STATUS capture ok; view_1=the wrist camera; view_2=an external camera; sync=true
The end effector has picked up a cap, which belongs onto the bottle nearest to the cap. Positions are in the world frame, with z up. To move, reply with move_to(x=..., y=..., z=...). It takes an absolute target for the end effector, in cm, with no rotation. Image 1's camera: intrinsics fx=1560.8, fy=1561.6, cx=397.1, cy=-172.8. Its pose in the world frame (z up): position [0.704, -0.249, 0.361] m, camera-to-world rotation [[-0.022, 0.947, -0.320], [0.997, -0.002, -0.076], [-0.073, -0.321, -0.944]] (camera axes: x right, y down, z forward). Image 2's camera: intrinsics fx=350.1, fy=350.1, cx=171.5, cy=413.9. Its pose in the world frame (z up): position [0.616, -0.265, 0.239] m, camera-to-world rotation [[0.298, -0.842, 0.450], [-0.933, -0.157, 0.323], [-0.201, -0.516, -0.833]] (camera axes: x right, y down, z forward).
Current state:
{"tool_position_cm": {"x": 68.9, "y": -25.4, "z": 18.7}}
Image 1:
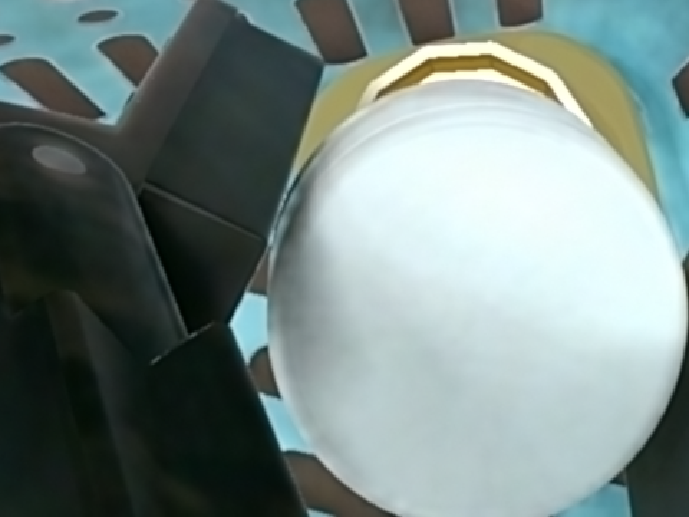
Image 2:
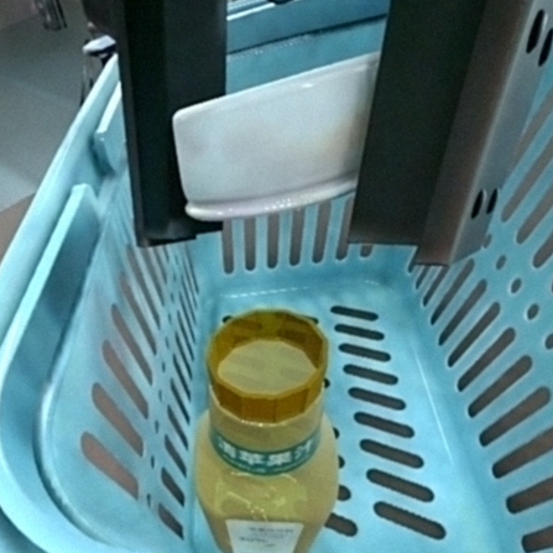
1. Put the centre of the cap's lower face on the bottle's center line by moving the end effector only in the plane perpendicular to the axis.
move_to(x=67.5, y=-25.5, z=18.7)
